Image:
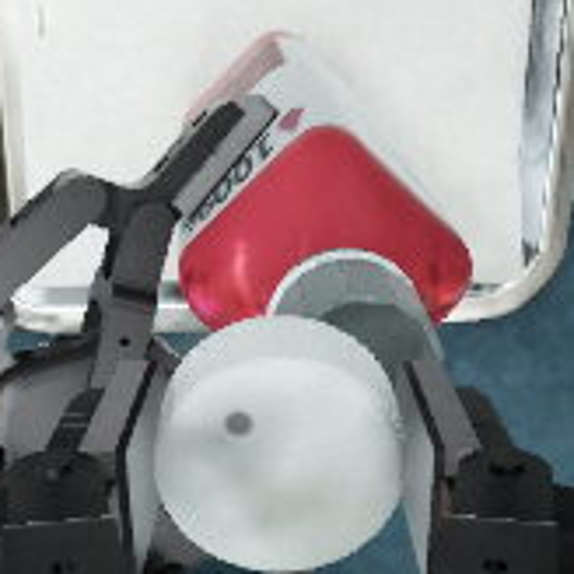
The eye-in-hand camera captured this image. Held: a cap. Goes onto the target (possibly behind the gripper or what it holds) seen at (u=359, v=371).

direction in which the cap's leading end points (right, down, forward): [-0.05, -0.31, 0.95]
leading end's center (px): (279, 421)
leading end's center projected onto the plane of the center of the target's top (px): (268, 347)
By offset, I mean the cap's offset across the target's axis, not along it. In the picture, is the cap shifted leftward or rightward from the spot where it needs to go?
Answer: It's shifted leftward.
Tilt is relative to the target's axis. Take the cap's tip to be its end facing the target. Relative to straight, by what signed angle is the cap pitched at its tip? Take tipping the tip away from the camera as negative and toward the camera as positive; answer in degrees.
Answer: -7°
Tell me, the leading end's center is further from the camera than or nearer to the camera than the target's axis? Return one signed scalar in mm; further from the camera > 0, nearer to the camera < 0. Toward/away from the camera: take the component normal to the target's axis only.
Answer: -10.3
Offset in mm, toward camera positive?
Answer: 10.3 mm
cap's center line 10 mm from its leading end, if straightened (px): (284, 456)
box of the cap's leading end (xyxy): [162, 313, 396, 518]
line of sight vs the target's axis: 34 degrees
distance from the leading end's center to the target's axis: 19.7 mm
